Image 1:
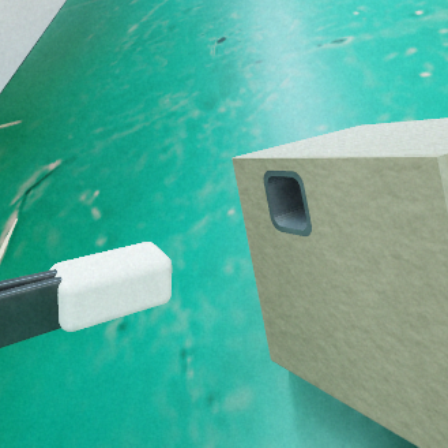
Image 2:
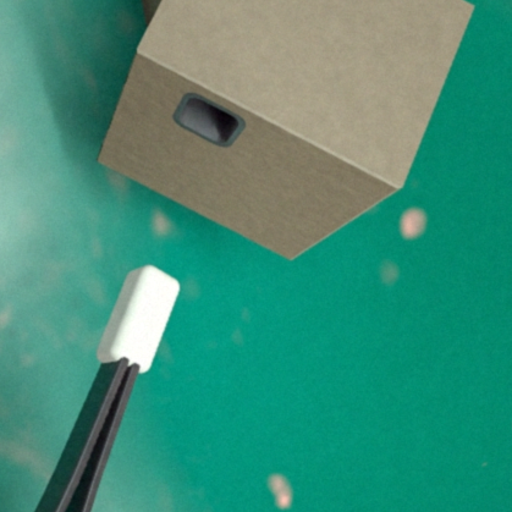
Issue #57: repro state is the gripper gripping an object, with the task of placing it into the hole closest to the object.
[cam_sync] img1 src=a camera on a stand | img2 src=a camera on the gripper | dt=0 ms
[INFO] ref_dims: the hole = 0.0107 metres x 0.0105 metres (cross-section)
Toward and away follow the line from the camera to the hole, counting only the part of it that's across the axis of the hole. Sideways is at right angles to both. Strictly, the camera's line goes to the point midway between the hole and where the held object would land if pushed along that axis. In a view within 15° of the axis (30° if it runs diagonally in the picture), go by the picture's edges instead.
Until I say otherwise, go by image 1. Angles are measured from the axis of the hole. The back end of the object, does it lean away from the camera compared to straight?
No
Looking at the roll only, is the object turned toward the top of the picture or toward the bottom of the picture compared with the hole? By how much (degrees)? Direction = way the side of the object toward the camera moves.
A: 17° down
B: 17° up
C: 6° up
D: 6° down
A
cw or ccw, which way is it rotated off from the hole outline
cw
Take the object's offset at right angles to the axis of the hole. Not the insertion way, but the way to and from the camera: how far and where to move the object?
3 mm farther from the camera
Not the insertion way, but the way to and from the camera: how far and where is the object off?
3 mm too close to the camera
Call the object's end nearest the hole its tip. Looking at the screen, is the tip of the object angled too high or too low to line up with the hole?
Too low
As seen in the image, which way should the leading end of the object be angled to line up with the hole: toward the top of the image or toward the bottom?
top
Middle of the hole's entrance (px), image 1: [286, 202]
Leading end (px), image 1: [163, 269]
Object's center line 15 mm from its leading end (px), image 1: [79, 292]
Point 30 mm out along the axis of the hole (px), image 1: [154, 243]
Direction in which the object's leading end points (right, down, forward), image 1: [0.88, -0.10, 0.47]
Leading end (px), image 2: [155, 275]
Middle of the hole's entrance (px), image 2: [208, 121]
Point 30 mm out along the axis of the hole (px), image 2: [143, 256]
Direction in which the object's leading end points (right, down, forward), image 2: [0.36, -0.89, 0.28]
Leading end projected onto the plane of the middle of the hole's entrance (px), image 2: [220, 138]
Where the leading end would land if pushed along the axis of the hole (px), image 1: [302, 222]
